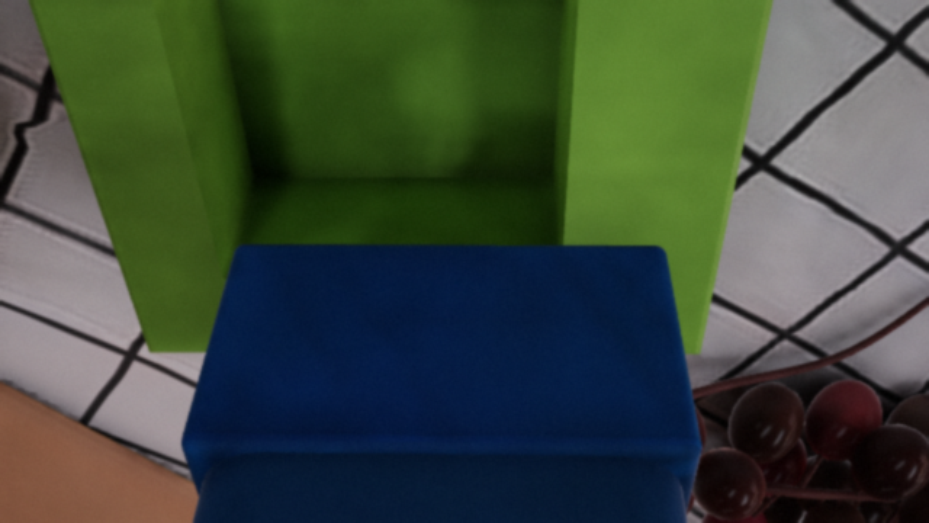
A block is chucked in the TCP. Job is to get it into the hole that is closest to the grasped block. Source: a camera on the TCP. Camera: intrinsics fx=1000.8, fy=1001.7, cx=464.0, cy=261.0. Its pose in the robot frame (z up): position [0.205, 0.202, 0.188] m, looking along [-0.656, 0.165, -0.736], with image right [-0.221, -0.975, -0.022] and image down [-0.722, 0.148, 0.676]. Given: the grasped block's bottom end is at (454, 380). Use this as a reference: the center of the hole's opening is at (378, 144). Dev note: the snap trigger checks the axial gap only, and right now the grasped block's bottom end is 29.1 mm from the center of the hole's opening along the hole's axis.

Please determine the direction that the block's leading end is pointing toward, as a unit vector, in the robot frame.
[0.01, 0.00, -1.00]
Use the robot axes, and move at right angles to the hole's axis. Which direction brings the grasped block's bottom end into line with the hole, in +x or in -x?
+x
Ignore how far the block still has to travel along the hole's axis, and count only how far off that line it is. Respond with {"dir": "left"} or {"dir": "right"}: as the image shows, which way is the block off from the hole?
{"dir": "right"}
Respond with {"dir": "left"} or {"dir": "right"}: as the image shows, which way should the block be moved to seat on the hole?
{"dir": "left"}
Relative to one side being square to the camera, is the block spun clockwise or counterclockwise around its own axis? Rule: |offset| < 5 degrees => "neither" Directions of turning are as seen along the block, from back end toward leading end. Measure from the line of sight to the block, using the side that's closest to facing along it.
neither
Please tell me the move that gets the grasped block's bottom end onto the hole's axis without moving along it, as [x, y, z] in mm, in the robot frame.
[29.9, 7.3, 0.0]
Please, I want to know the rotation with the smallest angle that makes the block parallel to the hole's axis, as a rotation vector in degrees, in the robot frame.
[0, 0, 0]
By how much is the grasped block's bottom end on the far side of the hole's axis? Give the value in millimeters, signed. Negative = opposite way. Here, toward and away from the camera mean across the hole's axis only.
26.1
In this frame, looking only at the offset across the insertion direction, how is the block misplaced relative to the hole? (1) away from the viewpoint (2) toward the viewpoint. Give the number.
1
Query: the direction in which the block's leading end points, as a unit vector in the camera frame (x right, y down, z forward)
[0.02, -0.68, 0.73]
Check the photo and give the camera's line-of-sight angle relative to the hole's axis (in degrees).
36.4
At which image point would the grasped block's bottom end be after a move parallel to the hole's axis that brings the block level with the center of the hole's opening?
(458, 263)
